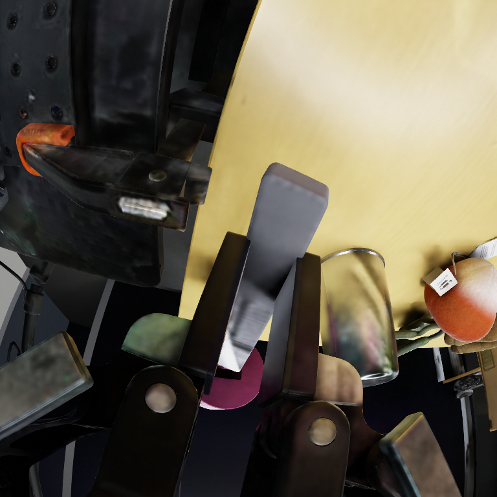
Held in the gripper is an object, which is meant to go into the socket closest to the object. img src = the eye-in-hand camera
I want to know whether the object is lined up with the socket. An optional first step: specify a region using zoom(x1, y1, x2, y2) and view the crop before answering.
zoom(160, 310, 260, 410)
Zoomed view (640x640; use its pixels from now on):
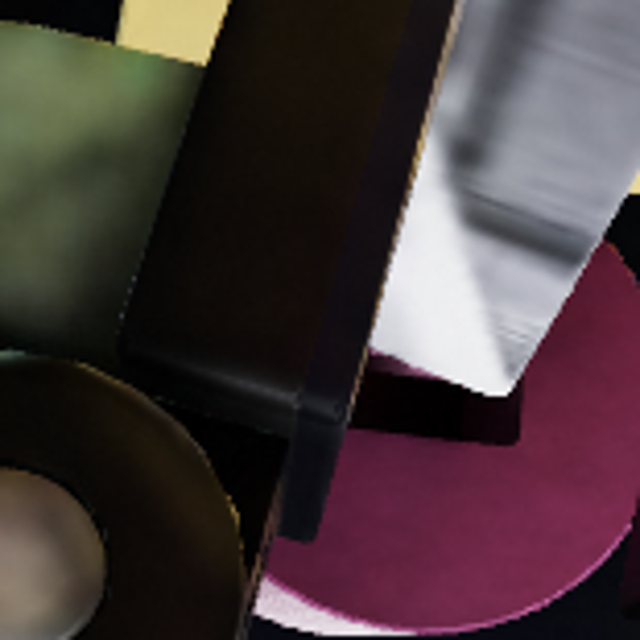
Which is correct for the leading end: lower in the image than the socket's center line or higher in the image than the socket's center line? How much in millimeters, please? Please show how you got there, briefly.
Leading end at (440, 339), socket at (424, 382)
Gap along the axis ≈ 1.0 mm
Pushed straight in, it lands at (437, 341)
Its miss has a component of 42.5 px up in the image
Scale that way ≈ 10.02 px/mm
Offset = 42.5 / 10.02 = 4.2 mm
Answer: 4.2 mm higher
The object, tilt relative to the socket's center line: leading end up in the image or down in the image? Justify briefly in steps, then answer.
Leading end at (440, 339)
50 mm back along its center line: (531, 126)
If it were straight, that would be at (599, 201)
The difference has a component of 71.9 px up in the image
At about 13.83 px/mm, that's 71.9 / 13.83 = 5.2 mm
Its tail end leans asin(5.2 / 50) = 6° that way, so its leading end points down in the image
Answer: Down
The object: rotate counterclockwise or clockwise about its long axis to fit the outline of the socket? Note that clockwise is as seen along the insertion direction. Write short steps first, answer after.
Across its leading end, its midline runs from (363, 309) to (516, 367)
Matched to the socket, that would run from (358, 329) to (521, 347)
So it's rolled about 16° clockwise
Answer: Counterclockwise
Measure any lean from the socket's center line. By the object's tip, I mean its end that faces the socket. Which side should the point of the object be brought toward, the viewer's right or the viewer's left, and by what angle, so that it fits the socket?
The viewer's left, 5°
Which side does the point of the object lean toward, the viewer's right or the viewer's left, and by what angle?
The viewer's right, 5°
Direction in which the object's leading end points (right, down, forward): [-0.19, 0.68, 0.71]
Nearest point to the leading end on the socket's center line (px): (426, 380)
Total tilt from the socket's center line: 8°
